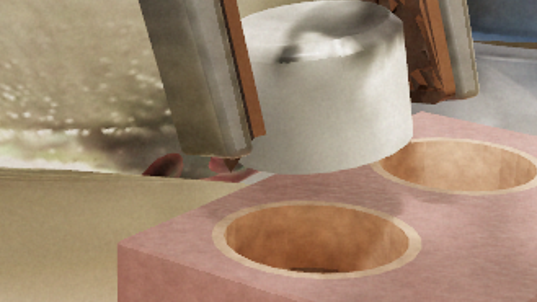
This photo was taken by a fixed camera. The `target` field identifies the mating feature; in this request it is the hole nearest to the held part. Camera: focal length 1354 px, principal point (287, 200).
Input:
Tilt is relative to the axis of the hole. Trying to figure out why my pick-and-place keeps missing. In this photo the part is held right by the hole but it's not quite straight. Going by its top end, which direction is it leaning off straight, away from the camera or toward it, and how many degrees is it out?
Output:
Toward the camera, 3°

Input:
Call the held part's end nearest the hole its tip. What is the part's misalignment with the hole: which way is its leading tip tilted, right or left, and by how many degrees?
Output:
Right, 9 degrees

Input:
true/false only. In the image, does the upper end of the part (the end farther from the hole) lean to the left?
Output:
true

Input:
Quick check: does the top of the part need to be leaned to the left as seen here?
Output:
No.

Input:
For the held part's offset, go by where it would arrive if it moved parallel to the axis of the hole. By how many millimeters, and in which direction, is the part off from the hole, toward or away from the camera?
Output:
3.4 mm away from the camera

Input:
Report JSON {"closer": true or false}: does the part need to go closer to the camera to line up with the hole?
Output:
{"closer": true}

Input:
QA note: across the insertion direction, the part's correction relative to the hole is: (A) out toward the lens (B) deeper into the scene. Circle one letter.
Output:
A
